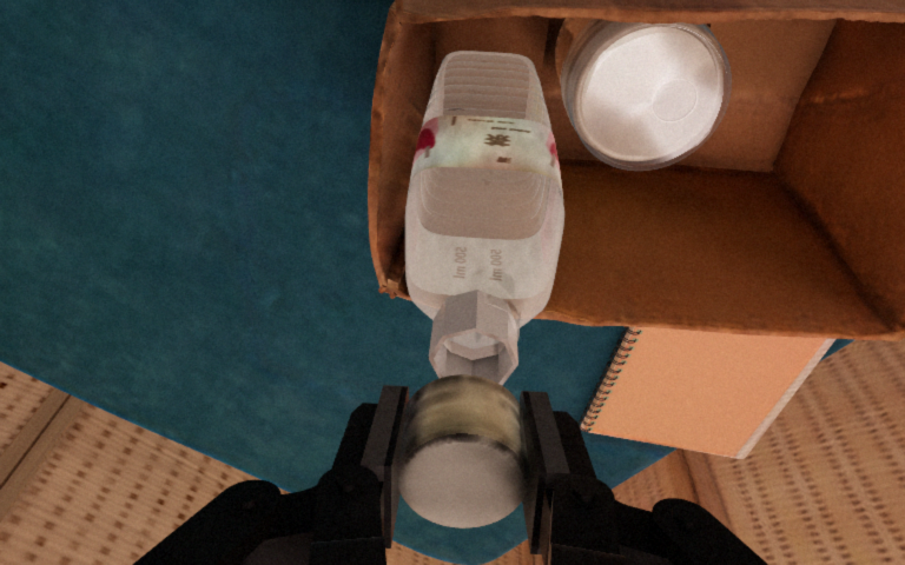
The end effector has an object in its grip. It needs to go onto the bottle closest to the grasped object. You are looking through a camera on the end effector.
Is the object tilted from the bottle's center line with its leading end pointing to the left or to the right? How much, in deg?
left, 2 degrees
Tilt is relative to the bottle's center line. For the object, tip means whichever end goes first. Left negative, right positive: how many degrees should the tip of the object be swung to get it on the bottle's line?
2°
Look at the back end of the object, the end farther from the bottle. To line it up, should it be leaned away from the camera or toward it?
Away
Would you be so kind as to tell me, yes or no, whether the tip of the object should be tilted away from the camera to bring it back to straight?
No
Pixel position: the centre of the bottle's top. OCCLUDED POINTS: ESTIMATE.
[473, 361]
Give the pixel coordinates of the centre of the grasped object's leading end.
[463, 423]
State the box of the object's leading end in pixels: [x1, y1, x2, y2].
[402, 374, 524, 469]
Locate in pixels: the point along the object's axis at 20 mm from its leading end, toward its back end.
[463, 480]
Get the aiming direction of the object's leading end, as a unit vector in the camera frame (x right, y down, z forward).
[0.02, -0.46, 0.89]
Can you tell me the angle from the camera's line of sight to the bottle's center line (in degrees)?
45 degrees
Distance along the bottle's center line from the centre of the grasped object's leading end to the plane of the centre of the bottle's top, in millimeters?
22.9 mm
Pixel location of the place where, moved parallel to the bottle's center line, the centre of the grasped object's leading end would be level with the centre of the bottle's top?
[466, 362]
